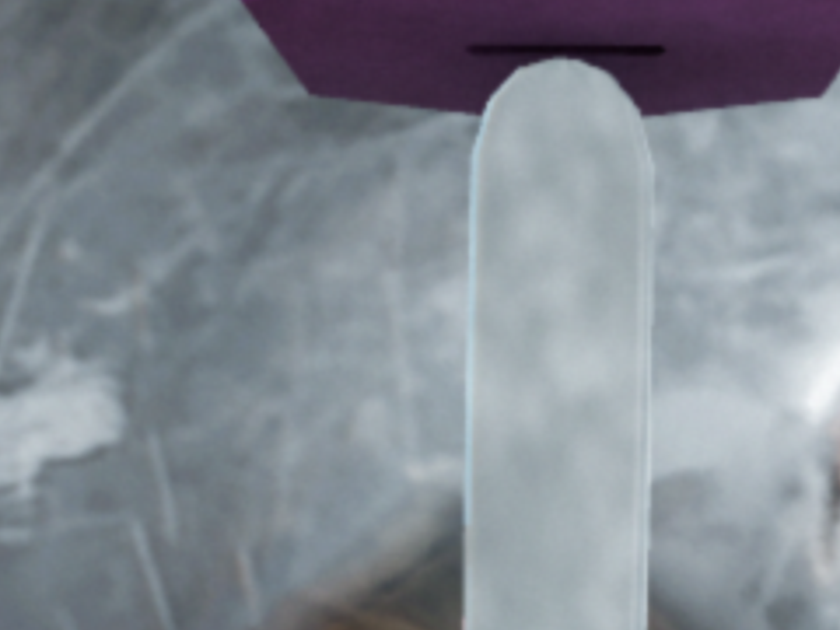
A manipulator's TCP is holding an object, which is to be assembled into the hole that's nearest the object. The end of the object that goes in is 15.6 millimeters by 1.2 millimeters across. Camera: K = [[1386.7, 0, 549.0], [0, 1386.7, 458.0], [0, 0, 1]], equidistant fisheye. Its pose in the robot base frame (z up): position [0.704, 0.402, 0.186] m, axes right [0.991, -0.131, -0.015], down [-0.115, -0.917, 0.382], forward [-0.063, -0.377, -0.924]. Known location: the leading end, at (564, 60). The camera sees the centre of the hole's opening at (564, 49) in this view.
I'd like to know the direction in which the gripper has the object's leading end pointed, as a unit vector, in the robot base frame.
[0.13, 0.91, -0.39]
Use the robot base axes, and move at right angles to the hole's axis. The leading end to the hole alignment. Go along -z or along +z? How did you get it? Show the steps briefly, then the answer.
Move right ≈ 0.0 mm, along [0.99, -0.13, 0.00]
Move to the far side ≈ -2.2 mm, along [-0.05, -0.38, -0.92]
z: 0.0 × 0.0 + -2.2 × -0.92 = 2.0 mm
Final answer: +z
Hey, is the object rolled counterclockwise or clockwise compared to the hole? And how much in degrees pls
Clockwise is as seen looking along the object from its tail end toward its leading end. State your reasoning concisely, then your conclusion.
Across its leading end, its midline runs from (514, 58) to (614, 63)
Matched to the hole, that would run from (513, 60) to (614, 61)
So it's rolled about 9° clockwise
Final answer: clockwise, 9 degrees
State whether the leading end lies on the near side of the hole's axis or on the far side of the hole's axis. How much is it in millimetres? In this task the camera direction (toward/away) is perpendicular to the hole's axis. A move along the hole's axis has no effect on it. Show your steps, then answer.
Leading end at (564, 60), hole at (564, 49)
Gap along the axis ≈ 0.4 mm
Pushed straight in, it lands at (564, 56)
Its miss has a component of 7.3 px to the far side
Scale that way ≈ 3.32 px/mm
Offset = 7.3 / 3.32 = 2.2 mm
Final answer: far side, 2.2 mm
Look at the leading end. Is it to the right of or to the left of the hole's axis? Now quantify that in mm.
0.0 mm
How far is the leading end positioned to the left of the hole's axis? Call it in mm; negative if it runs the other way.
0.0
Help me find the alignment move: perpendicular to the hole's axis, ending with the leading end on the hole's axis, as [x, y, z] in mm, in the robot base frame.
[0.1, 0.8, 2.0]
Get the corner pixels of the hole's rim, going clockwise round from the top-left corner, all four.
(462, 45), (667, 45), (665, 55), (464, 54)
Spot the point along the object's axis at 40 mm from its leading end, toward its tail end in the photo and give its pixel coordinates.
(557, 526)
